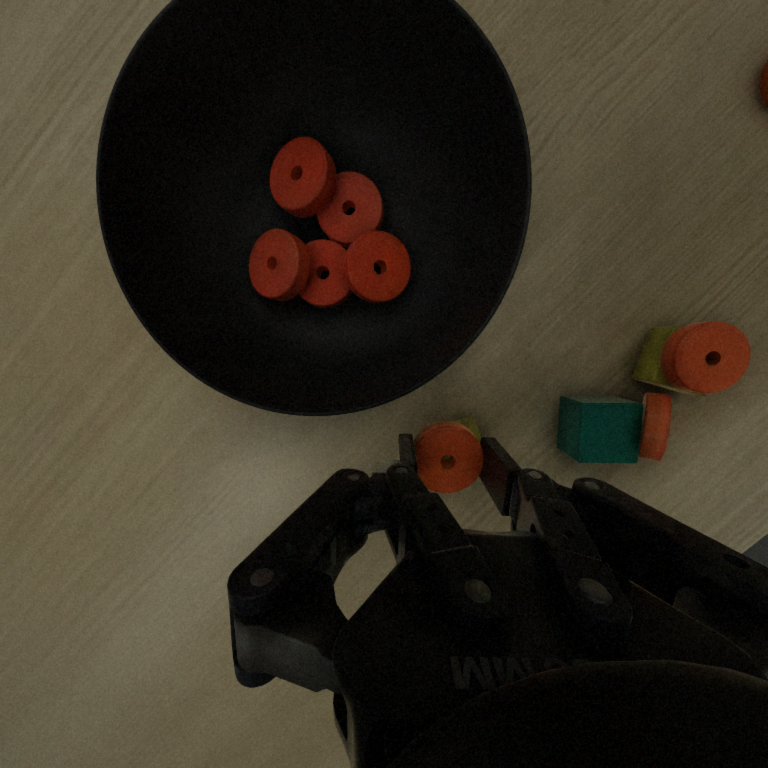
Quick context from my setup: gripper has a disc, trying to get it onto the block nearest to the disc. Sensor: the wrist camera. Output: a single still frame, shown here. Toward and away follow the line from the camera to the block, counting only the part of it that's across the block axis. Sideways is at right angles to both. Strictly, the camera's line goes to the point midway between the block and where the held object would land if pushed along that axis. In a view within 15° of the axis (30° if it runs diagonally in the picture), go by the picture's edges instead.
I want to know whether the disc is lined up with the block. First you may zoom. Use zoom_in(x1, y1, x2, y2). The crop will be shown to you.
zoom_in(350, 340, 550, 540)
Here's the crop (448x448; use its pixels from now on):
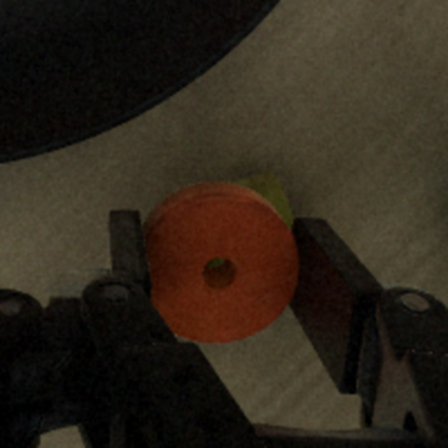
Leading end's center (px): (211, 252)
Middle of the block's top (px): (241, 248)
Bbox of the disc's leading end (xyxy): [134, 179, 287, 321]
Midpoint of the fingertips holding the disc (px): (210, 249)
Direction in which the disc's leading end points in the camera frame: [0.00, -0.23, 0.97]
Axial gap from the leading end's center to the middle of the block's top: 19.5 mm
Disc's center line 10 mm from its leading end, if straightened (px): (217, 267)
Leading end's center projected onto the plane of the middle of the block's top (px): (200, 227)

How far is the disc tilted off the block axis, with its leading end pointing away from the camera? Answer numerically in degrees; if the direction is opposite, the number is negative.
-7

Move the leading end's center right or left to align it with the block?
Right

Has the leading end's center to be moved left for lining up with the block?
No

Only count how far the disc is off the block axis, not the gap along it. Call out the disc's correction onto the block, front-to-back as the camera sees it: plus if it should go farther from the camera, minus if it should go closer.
+9.8 mm

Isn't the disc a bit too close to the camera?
Yes
